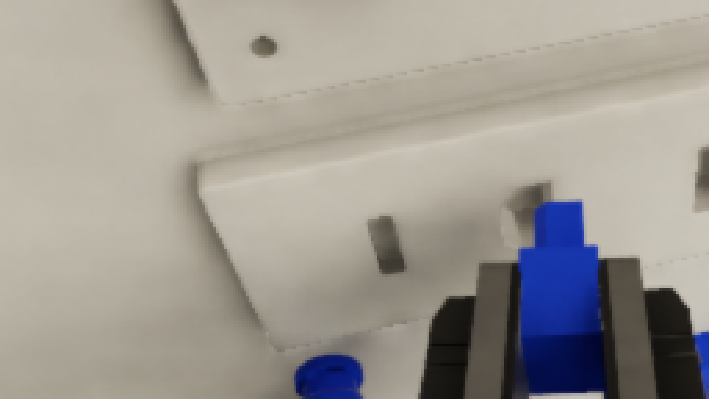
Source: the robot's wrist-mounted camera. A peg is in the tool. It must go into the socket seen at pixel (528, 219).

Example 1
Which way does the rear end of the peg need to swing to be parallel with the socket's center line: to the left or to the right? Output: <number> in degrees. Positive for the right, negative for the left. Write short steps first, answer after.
Leading end at (560, 229)
20 mm back along its center line: (563, 335)
If it were straight, that would be at (591, 324)
The difference has a component of 29.9 px to the left
At about 6.34 px/mm, that's 29.9 / 6.34 = 4.7 mm
Its rear end leans asin(4.7 / 20) = 14° that way, so its leading end points to the right
Answer: 14

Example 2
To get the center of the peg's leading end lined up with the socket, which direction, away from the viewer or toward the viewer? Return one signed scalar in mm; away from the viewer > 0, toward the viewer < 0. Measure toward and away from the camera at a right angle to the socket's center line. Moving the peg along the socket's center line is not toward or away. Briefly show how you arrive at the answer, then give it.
Leading end at (560, 229), socket at (528, 219)
Gap along the axis ≈ 17.0 mm
Pushed straight in, it lands at (537, 158)
Its miss has a component of 55.3 px toward the viewer
Scale that way ≈ 3.57 px/mm
Offset = 55.3 / 3.57 = 15.5 mm
Answer: 15.5

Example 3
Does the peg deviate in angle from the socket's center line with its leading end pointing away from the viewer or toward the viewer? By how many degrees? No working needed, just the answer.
4° toward

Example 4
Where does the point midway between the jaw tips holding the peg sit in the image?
(563, 332)

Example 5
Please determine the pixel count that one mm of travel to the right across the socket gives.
5.3

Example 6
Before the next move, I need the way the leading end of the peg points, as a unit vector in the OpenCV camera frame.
[-0.04, -0.84, 0.54]

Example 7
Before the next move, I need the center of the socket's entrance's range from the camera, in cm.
19.7 cm

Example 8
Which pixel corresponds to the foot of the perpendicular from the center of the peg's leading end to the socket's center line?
(548, 289)

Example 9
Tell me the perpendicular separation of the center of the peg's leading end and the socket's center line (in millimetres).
16.3
